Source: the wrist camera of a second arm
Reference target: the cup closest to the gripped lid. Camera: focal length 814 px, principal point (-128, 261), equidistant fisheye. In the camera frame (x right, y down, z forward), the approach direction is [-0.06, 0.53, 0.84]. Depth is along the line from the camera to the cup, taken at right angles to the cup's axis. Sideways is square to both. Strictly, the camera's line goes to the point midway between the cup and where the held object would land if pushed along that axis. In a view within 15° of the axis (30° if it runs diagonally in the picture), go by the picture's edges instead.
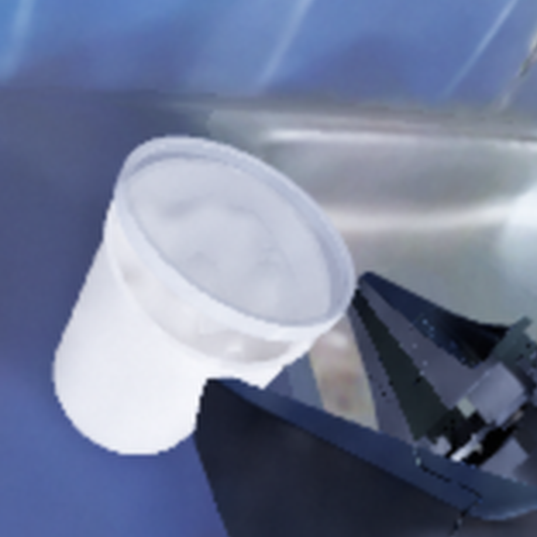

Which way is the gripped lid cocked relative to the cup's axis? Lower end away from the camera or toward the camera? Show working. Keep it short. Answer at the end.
Lower end at (235, 236)
10 mm back along its center line: (245, 220)
If it were straight, that would be at (244, 223)
The difference has a component of 3.8 px away from the camera
At about 1.65 px/mm, that's 3.8 / 1.65 = 2.3 mm
Its top leans asin(2.3 / 10) = 13° that way, so its lower end points toward the camera
Final answer: toward
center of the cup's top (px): (223, 256)
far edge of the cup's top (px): (272, 187)
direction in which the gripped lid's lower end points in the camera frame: [-0.17, 0.69, 0.71]
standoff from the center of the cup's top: 14.1 mm
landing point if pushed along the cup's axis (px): (222, 254)
